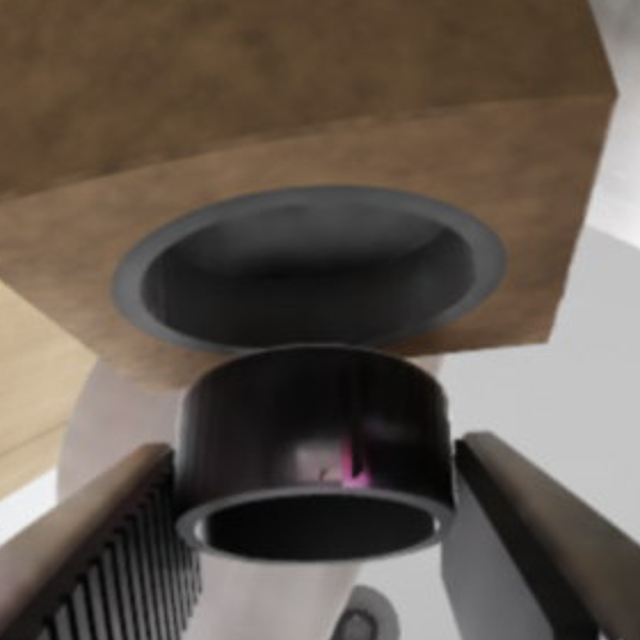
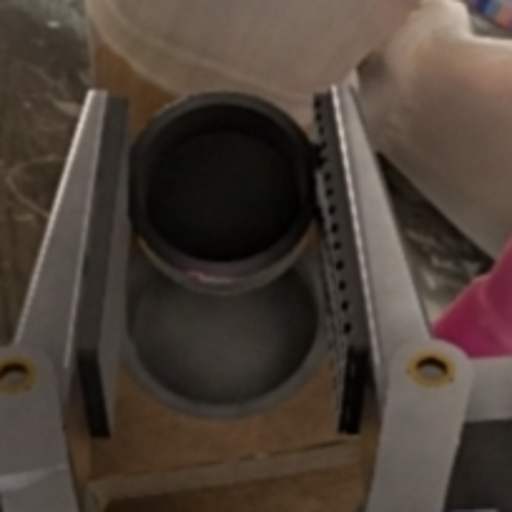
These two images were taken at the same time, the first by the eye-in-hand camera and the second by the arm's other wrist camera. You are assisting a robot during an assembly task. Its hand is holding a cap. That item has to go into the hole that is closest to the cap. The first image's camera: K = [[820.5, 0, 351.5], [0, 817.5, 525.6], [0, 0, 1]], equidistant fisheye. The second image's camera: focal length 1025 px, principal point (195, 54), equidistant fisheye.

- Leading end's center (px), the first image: (313, 404)
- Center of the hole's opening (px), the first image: (309, 289)
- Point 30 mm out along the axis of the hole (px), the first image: (332, 555)
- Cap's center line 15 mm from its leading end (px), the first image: (316, 514)
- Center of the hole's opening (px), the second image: (222, 311)
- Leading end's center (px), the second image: (223, 207)
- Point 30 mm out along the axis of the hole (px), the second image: (209, 255)
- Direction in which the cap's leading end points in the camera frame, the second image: [0.04, 0.42, 0.91]
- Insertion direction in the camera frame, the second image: [0.09, 0.54, 0.84]
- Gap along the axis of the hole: 8.0 mm
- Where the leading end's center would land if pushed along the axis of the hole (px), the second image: (226, 223)
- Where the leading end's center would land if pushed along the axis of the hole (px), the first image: (309, 347)

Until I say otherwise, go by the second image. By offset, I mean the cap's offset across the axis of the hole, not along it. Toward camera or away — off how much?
18.3 mm away from the camera.

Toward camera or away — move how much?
18.3 mm toward the camera.

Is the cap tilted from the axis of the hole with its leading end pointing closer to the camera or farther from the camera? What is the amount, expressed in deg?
Farther, 9°

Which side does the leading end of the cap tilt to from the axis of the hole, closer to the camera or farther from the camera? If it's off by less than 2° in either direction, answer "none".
Farther

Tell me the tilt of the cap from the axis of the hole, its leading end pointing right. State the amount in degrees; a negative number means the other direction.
-2

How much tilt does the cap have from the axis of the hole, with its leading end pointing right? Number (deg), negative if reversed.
-2
